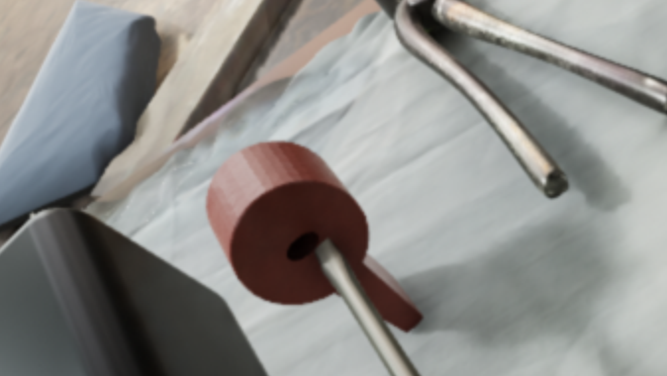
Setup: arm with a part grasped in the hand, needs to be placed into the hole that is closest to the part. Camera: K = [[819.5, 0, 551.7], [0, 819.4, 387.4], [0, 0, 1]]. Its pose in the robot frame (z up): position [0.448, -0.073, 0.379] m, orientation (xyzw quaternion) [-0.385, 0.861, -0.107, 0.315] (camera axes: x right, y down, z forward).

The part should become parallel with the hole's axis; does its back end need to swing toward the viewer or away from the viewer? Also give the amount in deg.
1° away

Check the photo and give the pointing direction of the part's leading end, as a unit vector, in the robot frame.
[1.00, -0.01, -0.02]

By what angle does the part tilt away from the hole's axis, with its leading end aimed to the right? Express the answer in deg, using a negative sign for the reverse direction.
1

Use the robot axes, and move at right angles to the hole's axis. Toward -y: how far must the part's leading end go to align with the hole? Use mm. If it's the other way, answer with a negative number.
-5.1

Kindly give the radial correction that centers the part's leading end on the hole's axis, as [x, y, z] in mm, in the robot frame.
[0.0, 5.1, 3.1]

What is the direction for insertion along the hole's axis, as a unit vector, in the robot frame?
[1.00, 0.00, 0.00]

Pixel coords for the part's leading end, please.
(321, 245)

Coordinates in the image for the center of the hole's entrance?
(302, 246)

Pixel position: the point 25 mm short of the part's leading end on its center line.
(344, 281)

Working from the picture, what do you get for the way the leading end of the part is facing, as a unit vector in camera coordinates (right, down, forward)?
[-0.49, -0.60, 0.64]

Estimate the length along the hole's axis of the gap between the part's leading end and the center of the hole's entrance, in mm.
2.7

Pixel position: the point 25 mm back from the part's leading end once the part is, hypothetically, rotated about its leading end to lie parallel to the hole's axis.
(345, 281)

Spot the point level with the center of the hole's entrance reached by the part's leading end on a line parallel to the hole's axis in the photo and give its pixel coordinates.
(319, 241)
